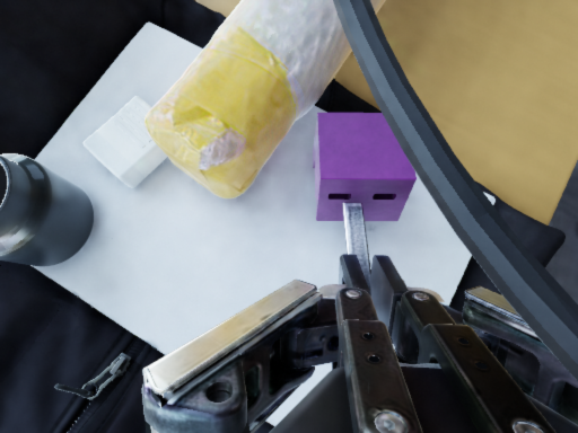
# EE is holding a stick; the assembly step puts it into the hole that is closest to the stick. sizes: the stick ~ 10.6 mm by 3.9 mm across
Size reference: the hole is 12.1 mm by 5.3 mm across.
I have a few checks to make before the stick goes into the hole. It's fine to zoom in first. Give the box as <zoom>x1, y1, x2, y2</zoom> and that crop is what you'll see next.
<zoom>300, 170, 420, 290</zoom>
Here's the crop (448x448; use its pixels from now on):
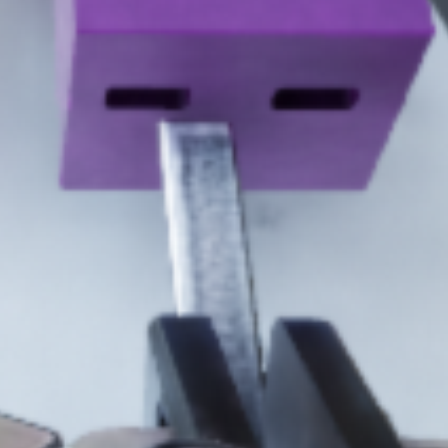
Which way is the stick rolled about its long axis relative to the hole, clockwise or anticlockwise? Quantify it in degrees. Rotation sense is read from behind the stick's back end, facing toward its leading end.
0°
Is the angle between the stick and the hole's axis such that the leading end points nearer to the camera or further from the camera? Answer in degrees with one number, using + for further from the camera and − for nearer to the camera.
1
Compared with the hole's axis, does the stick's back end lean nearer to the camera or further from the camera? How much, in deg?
1° nearer
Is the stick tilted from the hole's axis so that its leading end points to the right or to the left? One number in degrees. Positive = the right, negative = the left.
0
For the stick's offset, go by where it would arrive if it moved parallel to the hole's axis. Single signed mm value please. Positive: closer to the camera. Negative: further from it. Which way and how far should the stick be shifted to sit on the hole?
3.8
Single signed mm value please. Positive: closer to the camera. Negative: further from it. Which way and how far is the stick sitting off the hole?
-3.8
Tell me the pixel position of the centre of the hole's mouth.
(147, 98)
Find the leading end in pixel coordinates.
(194, 126)
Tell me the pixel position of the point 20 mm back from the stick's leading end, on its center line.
(207, 244)
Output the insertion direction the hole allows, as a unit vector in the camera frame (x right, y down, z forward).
[0.01, -0.84, 0.55]
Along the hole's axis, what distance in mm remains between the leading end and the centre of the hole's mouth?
2.9 mm
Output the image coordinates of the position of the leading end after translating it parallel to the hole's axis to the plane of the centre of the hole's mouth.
(193, 109)
